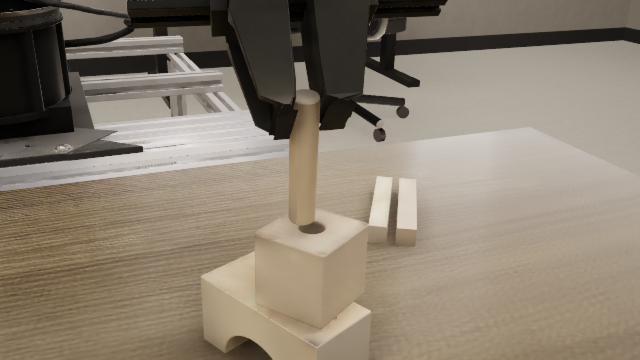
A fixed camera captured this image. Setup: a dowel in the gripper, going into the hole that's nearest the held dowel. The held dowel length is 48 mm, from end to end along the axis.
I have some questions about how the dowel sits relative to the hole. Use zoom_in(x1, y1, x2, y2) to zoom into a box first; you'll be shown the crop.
zoom_in(220, 110, 370, 260)
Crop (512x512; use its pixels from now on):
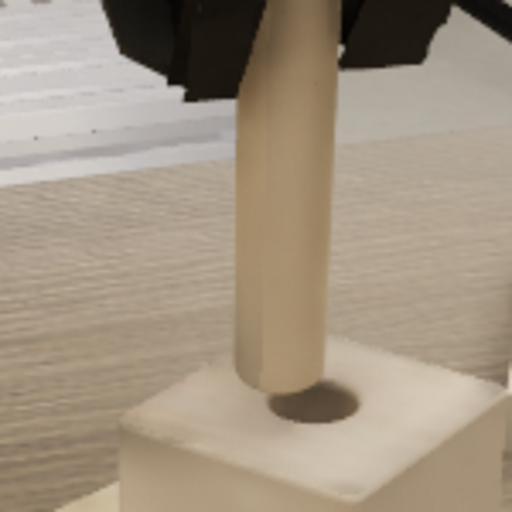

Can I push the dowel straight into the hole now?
Not yet. Swing the dowel's back end 13° to the far side, pivoting on its leading end. Shift the dowel 3.5 mm right and 3.6 mm to the far side. Then guide it straight in.
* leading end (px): (279, 367)
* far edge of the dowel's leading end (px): (280, 338)
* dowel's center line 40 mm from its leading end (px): (289, 26)
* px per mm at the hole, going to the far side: 4.4
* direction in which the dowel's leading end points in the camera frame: [-0.04, 0.80, 0.59]
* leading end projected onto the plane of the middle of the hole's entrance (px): (278, 415)
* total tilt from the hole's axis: 13°
